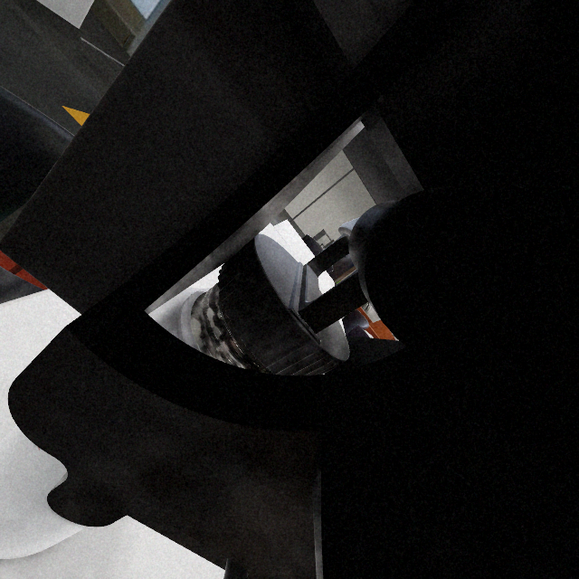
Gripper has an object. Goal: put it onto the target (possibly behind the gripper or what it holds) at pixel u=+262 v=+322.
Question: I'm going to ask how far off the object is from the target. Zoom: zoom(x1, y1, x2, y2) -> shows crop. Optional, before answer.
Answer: zoom(130, 240, 360, 470)
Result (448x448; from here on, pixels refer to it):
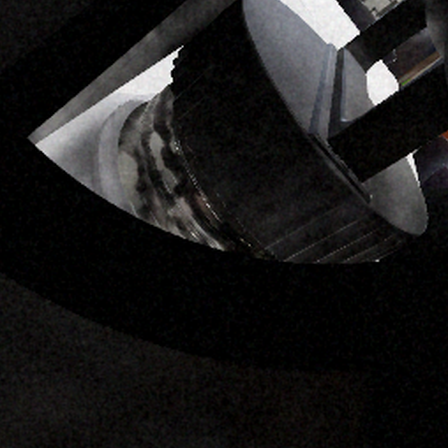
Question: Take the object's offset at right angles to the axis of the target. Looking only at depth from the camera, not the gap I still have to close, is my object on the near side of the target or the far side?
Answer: It's on the near side.
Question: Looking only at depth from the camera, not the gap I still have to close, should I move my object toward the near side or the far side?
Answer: Toward the far side.
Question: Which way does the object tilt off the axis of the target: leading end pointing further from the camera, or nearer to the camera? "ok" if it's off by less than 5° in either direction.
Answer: ok
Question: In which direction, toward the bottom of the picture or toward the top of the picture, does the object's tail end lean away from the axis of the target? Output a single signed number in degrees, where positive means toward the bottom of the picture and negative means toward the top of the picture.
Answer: 0
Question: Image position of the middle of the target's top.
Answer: (258, 160)
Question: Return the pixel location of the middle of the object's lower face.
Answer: (275, 150)
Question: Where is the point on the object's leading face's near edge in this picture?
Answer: (213, 194)
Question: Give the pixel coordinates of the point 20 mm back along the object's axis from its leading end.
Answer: (337, 105)
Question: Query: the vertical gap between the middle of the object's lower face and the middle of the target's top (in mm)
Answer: 6.9 mm
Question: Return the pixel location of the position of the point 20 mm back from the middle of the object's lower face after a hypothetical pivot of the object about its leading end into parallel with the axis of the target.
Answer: (337, 106)
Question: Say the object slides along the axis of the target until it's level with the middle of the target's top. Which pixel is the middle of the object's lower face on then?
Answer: (255, 164)
